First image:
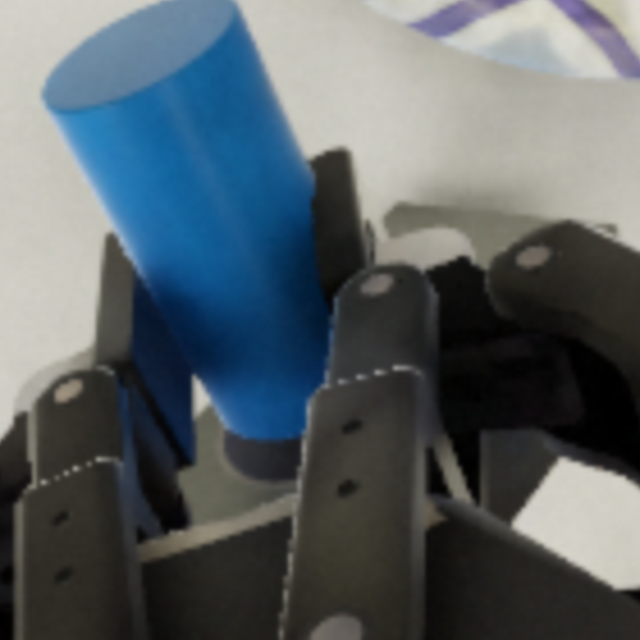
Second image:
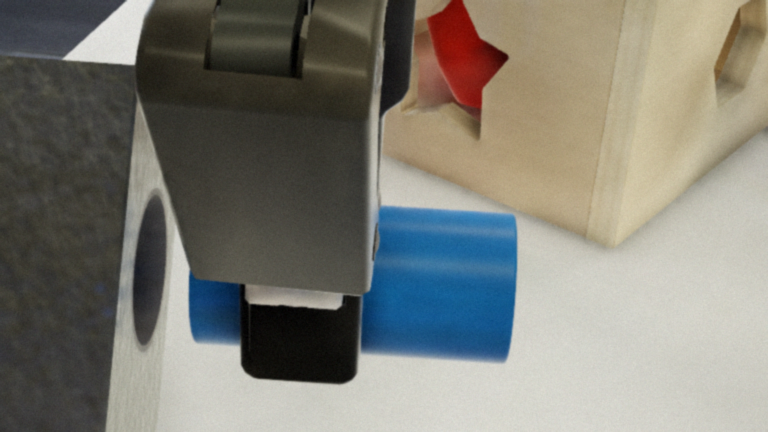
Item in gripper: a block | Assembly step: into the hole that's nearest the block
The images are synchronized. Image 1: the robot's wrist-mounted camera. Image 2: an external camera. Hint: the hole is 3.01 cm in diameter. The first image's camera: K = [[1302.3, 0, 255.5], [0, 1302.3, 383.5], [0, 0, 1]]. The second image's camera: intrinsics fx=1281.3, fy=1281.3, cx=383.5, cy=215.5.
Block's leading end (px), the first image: (302, 376)
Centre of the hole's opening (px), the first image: (306, 416)
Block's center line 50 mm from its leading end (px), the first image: (169, 111)
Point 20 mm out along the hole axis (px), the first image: (262, 326)
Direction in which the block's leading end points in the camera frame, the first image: [0.39, 0.73, 0.57]
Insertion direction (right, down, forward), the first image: [0.38, 0.73, 0.57]
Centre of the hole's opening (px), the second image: (150, 270)
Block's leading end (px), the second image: (201, 268)
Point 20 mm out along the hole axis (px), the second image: (250, 277)
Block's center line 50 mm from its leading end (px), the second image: (458, 285)
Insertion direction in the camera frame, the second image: [-1.00, -0.07, 0.03]
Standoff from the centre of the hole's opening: 11.0 mm
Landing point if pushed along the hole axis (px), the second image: (145, 264)
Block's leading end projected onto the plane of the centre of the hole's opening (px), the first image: (325, 425)
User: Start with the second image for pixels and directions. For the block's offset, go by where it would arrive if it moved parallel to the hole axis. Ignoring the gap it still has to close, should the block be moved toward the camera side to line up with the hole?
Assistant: No
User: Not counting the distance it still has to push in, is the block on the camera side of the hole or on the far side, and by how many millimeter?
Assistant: On the camera side, 4.9 mm.
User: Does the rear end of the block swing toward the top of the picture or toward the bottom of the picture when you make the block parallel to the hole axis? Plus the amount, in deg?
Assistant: Down, 0.6°
